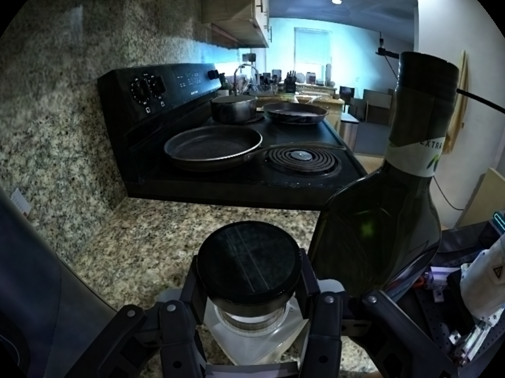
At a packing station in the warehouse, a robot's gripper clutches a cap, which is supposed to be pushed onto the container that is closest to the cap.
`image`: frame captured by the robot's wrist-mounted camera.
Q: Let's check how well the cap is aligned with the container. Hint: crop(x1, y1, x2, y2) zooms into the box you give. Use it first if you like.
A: crop(160, 180, 320, 340)
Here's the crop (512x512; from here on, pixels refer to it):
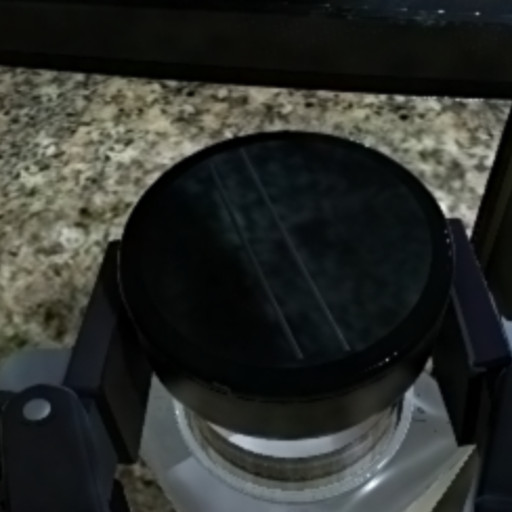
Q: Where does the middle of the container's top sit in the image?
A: (292, 358)
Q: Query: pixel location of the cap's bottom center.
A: (288, 304)
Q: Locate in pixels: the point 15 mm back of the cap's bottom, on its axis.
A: (286, 255)
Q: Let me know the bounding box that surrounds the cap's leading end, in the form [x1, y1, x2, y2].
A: [139, 195, 438, 442]
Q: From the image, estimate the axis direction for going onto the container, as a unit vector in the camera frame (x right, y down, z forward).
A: [0.02, 0.83, 0.56]
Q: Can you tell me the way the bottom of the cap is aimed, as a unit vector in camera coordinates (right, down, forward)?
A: [0.01, 0.84, 0.54]
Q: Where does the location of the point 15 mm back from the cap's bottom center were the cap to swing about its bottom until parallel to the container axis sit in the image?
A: (285, 256)
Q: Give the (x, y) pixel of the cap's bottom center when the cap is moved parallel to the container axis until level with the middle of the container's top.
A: (291, 362)
